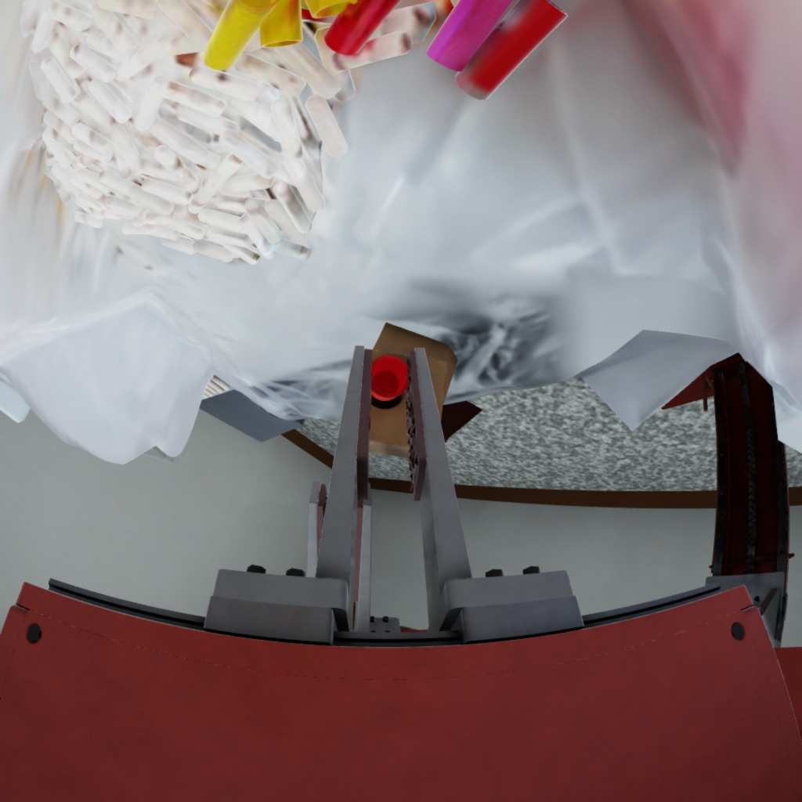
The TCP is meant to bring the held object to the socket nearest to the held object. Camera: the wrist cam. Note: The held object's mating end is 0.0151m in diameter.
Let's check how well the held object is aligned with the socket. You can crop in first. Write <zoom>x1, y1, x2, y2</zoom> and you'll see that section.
<zoom>330, 310, 460, 440</zoom>
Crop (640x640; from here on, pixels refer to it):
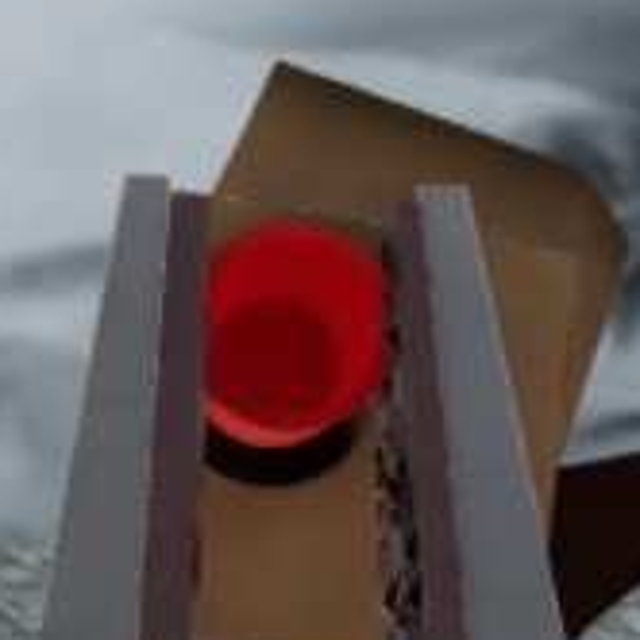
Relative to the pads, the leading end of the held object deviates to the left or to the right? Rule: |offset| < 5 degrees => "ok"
ok
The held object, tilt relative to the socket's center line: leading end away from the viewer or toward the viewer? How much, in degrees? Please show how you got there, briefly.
Leading end at (270, 368)
30 mm back along its center line: (283, 341)
If it were straight, that would be at (286, 264)
The difference has a component of 74.1 px toward the viewer
At about 11.97 px/mm, that's 74.1 / 11.97 = 6.2 mm
Its back end leans asin(6.2 / 30) = 12° that way, so its leading end points away from the viewer
=> 12 degrees away
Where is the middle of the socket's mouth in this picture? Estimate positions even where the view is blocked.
(270, 385)
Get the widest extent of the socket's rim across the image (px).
209
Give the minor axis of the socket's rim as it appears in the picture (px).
200
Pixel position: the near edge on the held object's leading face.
(257, 446)
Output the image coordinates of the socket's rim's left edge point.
(166, 368)
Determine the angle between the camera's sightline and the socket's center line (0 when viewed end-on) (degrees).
16
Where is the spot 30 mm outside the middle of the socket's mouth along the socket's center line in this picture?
(286, 286)
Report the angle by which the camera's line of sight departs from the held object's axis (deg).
4
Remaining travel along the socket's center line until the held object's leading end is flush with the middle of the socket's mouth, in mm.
3.0 mm
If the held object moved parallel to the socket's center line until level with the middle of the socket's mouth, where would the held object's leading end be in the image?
(268, 376)
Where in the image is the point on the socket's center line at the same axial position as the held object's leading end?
(271, 376)
